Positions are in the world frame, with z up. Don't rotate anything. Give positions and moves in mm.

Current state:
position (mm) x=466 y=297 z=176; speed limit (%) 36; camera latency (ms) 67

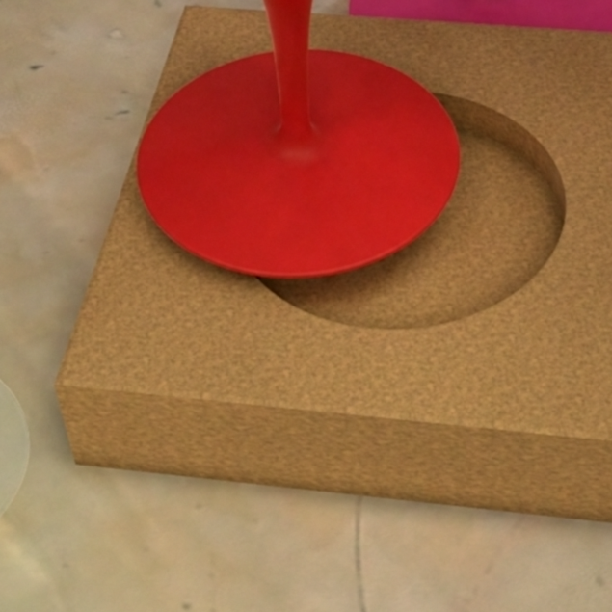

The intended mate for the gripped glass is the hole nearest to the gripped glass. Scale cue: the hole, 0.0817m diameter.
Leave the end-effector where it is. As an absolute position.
x=466 y=297 z=176
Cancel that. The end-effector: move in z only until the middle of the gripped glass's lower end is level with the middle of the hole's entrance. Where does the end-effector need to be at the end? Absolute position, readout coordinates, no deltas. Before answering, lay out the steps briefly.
Now at x=466 y=297 z=176
Move by x=0 y=0 z=-5
x: 466 + 0 = 466
y: 297 + 0 = 297
z: 176 - 5 = 171
Final answer: x=466 y=297 z=171
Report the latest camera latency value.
67 ms
